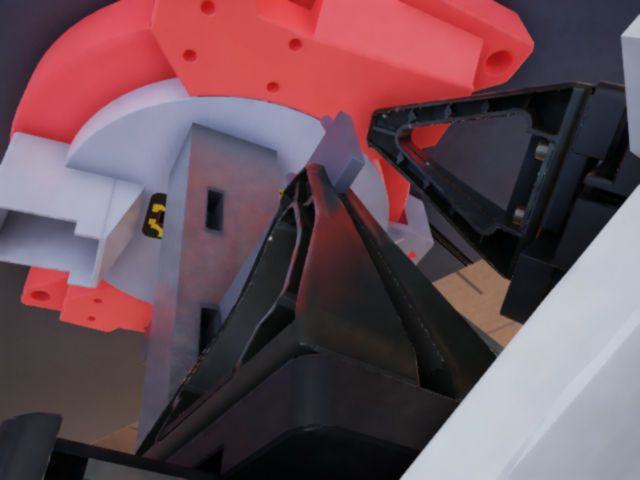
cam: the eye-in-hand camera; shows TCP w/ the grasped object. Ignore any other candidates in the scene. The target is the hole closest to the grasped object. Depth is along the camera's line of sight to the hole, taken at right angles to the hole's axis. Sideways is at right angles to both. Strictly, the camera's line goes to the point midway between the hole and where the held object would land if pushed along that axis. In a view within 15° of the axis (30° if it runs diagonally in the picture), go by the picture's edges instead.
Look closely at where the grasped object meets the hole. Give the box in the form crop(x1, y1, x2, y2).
crop(150, 280, 280, 410)
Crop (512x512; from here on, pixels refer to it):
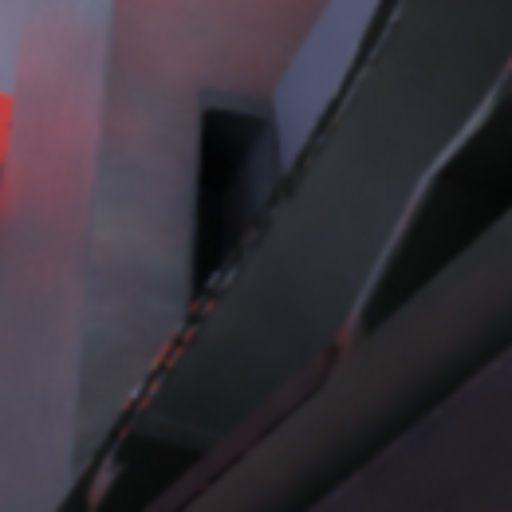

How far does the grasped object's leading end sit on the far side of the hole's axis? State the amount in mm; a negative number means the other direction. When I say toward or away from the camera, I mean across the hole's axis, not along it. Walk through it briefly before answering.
Leading end at (301, 164), hole at (233, 215)
Gap along the axis ≈ 4.8 mm
Pushed straight in, it lands at (277, 196)
Its miss has a component of 41.5 px away from the camera
Scale that way ≈ 11.51 px/mm
Offset = 41.5 / 11.51 = 3.6 mm
Final answer: 3.6

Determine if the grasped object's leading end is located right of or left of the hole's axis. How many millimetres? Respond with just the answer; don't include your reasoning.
Right, 1.8 mm

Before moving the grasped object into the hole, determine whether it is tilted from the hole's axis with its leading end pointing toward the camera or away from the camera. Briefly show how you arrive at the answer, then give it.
Leading end at (301, 164)
10 mm back along its center line: (368, 61)
If it were straight, that would be at (354, 93)
The difference has a component of 41.5 px away from the camera
At about 11.2 px/mm, that's 41.5 / 11.2 = 3.7 mm
Its rear end leans asin(3.7 / 10) = 22° that way, so its leading end points toward the camera
Final answer: Toward
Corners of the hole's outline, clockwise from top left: (202, 105), (272, 119), (265, 331), (190, 319)
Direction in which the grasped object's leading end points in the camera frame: [-0.53, 0.78, 0.33]
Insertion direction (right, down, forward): [-0.47, 0.59, 0.66]
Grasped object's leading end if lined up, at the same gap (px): (256, 183)
